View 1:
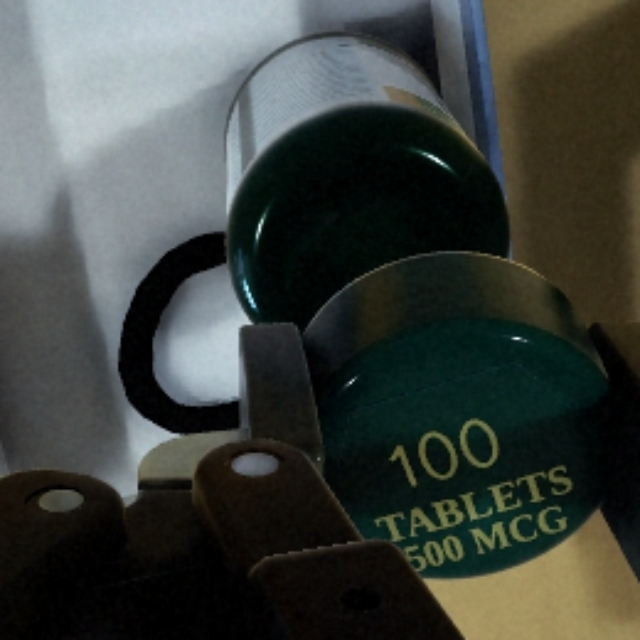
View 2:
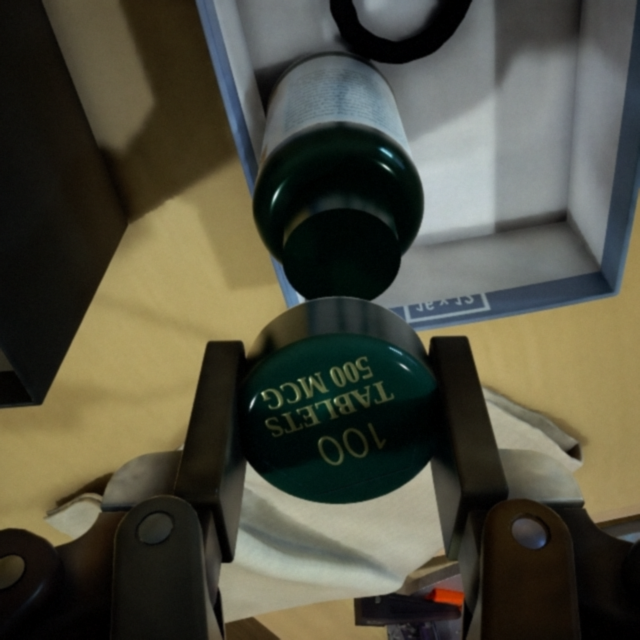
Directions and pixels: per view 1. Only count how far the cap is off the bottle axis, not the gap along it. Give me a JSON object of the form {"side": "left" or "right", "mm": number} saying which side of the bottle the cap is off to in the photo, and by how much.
{"side": "right", "mm": 3.7}

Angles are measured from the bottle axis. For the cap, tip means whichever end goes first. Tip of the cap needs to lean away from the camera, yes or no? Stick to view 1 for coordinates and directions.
Yes

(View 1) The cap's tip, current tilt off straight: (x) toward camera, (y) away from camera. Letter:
x

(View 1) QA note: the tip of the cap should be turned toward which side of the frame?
Left

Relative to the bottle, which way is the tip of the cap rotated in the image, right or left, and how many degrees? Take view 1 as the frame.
Right, 4 degrees

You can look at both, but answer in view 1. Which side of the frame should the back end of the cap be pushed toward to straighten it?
Right

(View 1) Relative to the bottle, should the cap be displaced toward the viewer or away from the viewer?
Away from the viewer

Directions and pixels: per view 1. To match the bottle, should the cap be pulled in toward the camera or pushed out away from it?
Pushed out

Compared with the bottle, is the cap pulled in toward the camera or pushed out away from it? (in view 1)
Pulled in
